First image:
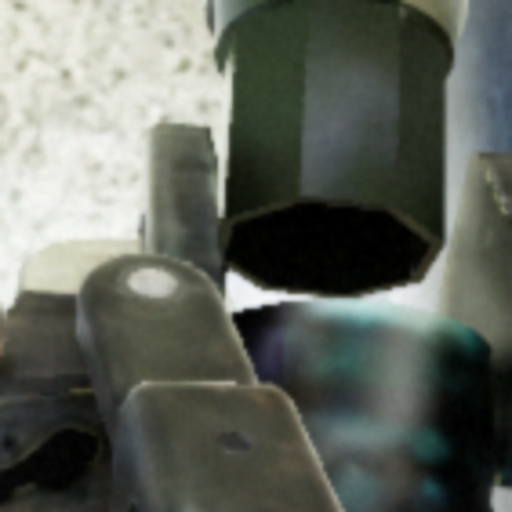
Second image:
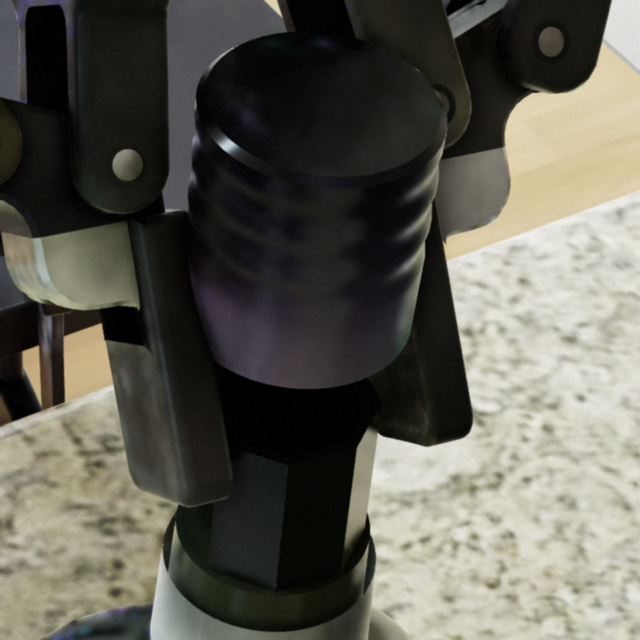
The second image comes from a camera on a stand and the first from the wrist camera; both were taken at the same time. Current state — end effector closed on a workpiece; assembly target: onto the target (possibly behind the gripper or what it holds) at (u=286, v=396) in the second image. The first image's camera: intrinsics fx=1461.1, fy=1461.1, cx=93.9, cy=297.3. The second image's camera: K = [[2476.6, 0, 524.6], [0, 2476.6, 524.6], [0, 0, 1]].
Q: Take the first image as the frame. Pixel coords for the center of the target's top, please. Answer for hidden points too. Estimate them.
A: [325, 251]

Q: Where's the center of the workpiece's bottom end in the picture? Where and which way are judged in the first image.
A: [339, 357]

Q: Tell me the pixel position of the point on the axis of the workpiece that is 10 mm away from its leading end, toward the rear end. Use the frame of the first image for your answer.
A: [337, 448]

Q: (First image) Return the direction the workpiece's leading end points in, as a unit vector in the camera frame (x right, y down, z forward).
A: [0.08, -0.92, 0.39]

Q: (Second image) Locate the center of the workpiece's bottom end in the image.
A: [295, 308]

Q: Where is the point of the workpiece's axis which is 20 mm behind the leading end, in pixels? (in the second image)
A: [310, 190]

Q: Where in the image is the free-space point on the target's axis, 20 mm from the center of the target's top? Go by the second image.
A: [297, 284]

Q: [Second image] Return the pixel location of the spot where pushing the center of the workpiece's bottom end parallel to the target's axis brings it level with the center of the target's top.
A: [288, 382]

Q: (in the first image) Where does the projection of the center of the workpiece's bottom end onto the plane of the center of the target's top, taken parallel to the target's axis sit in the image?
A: [342, 242]

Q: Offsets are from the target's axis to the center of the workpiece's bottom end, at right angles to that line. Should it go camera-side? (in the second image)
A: Yes.

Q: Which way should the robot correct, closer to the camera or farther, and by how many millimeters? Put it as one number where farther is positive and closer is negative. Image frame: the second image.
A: -3 mm

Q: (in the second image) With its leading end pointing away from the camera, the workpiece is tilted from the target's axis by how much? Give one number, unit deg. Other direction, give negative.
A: 0.1

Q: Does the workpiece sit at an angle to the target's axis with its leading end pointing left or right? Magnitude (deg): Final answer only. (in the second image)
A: 1.2 degrees left

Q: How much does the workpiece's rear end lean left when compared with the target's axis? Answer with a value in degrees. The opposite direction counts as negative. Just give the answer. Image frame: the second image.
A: -1.2
